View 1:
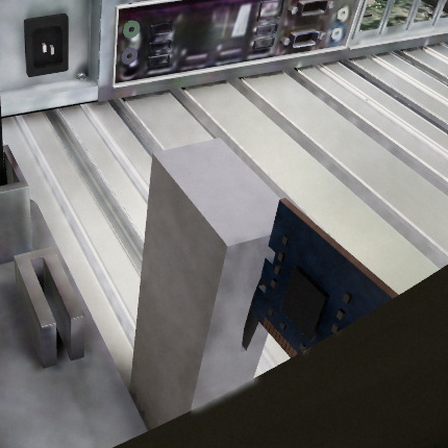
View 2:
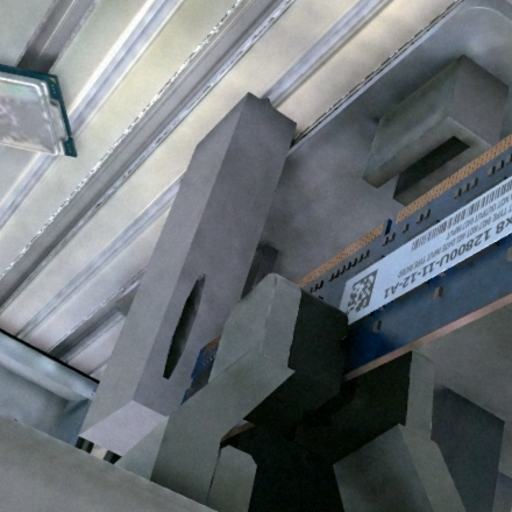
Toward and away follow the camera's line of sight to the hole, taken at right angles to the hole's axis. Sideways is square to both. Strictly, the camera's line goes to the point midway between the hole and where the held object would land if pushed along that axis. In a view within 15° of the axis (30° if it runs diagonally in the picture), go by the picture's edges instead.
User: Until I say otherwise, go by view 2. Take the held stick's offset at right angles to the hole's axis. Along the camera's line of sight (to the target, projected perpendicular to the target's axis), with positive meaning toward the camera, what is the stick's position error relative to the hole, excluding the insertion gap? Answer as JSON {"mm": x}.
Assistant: {"mm": 15.3}
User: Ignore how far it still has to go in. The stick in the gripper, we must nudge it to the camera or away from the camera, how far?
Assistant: Away from the camera, 15.3 mm.
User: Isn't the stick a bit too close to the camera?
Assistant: Yes
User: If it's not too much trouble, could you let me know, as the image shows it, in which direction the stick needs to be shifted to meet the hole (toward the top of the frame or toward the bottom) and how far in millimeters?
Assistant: Toward the top of the frame, 16.0 mm
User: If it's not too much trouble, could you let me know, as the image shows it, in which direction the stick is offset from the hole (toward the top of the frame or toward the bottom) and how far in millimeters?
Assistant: Toward the bottom of the frame, 16.0 mm
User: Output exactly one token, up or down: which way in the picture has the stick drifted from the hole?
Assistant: down
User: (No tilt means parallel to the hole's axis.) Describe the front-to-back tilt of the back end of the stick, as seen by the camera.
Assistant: Leaning toward the camera
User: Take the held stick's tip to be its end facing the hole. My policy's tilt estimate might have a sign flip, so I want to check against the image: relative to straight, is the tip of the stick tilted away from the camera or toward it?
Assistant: The tip is tilted away from the camera.
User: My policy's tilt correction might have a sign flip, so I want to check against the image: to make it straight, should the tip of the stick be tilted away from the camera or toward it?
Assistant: The tip should be tilted toward the camera.
